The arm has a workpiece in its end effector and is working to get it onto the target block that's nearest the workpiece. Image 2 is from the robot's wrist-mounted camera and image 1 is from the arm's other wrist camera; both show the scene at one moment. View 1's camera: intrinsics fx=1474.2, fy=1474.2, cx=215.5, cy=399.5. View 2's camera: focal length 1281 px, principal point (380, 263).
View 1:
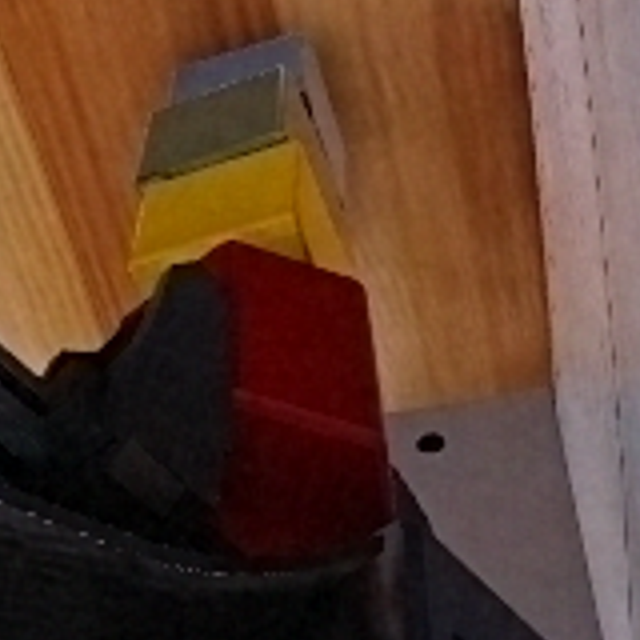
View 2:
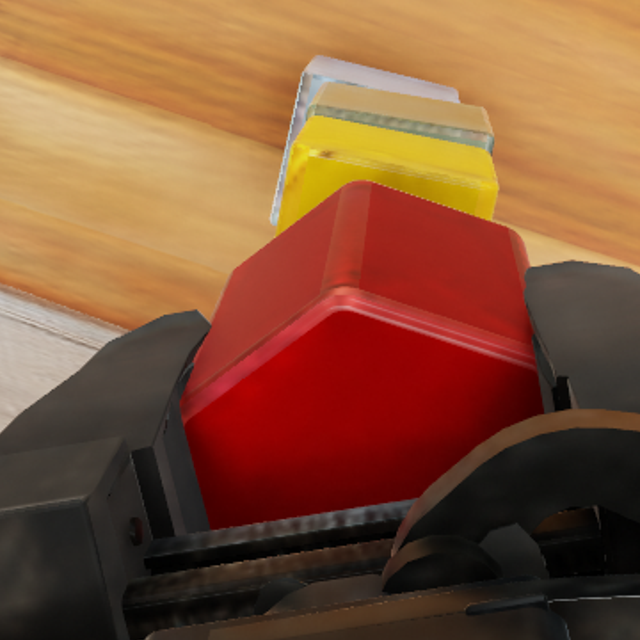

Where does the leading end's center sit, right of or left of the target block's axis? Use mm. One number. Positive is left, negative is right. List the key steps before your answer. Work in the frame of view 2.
Leading end at (387, 336), target block at (374, 267)
Gap along the axis ≈ 17.5 mm
Pushed straight on, it lands at (391, 296)
Its miss has a component of 19.9 px right
Scale that way ≈ 7.19 px/mm
Offset = 19.9 / 7.19 = 2.8 mm
Final answer: -2.8
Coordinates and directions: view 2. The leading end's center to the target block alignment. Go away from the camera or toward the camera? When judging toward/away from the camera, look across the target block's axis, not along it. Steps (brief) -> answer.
View 2: leading end at (387, 336), target block at (374, 267)
View 1: leading end at (251, 355), target block at (241, 315)
Let g be the gap along the axis, d the offset away from view 2's camera, and s the offset to the right in view 2
s ≈ 2.8 mm
In view 2 it looks 8.4 mm out along the axis: 0.27 g + 0.96 d - 0.03 s = 8.4
In view 1 it looks 6.2 mm out along the axis: 0.56 g - 0.4 d - 0.73 s = 6.2
Solving: g = 17.5 mm, d = 3.9 mm
Final answer: Toward
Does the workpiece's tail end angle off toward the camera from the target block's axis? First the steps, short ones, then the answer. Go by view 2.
Leading end at (387, 336)
30 mm back along its center line: (381, 443)
If it were straight, that would be at (377, 428)
The difference has a component of 15.4 px away from the camera
At about 8.94 px/mm, that's 15.4 / 8.94 = 1.7 mm
Its tail end leans asin(1.7 / 30) = 3° that way, so its leading end points toward the camera
Final answer: No
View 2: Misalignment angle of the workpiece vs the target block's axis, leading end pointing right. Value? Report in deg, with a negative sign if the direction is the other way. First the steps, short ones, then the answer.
Leading end at (387, 336)
30 mm back along its center line: (381, 443)
If it were straight, that would be at (377, 428)
The difference has a component of 5.2 px right
At about 9.62 px/mm, that's 5.2 / 9.62 = 0.5 mm
Its tail end leans asin(0.5 / 30) = 1° that way, so its leading end points left
Final answer: -1
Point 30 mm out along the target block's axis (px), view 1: (232, 426)
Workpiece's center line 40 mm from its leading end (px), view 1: (253, 519)
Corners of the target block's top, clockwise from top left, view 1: (125, 271), (298, 219), (353, 357), (189, 402)
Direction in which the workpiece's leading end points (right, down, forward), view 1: [0.01, -0.57, 0.82]
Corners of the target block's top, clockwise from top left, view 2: (292, 142), (498, 184), (452, 386), (255, 347)
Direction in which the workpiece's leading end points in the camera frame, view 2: [0.03, -0.32, 0.95]
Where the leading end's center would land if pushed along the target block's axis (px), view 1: (256, 294)
